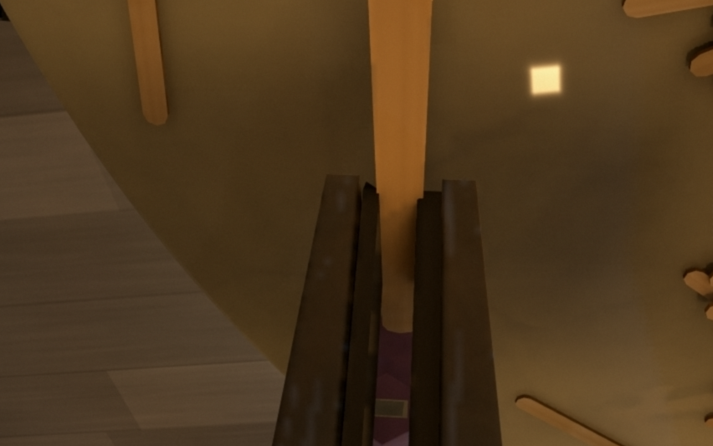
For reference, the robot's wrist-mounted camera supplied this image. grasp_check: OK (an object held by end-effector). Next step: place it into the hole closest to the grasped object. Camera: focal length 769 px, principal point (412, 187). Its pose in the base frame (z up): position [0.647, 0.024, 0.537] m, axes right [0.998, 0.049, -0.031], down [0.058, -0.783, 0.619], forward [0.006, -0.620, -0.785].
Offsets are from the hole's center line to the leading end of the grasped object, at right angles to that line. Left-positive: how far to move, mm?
2.1 mm
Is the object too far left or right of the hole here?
right
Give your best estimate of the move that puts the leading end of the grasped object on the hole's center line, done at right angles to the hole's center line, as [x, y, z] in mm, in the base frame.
[-1.9, -2.9, 7.4]
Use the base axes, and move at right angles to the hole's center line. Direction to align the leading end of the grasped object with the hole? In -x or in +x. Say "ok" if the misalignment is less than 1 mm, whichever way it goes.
-x
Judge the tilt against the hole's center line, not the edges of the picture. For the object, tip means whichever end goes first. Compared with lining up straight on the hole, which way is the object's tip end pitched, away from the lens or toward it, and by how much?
Toward the lens, 4.1°
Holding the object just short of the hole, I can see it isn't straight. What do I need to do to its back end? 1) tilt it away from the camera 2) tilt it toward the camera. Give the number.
2
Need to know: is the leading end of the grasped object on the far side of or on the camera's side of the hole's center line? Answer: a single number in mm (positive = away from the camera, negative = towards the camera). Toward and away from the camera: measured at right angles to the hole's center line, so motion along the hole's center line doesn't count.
7.8
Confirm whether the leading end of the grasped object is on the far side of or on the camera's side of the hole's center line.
Far side
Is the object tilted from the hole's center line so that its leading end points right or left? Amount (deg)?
1.3° right
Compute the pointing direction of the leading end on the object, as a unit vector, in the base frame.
[0.02, -0.95, -0.30]
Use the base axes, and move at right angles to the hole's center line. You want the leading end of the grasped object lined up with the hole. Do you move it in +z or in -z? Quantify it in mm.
7.4 mm +z
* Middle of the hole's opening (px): (384, 407)
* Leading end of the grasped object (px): (399, 329)
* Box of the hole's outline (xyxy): [365, 399, 404, 416]
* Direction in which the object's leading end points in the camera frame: [-0.01, 0.56, 0.83]
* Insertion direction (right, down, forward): [-0.03, 0.50, 0.86]
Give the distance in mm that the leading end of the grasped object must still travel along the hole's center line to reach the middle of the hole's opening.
Can't tell exactly from nearly end-on: probably 13 to 28 mm. A look from the side would settle it.
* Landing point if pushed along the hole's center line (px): (397, 366)
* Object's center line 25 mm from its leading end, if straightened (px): (403, 266)
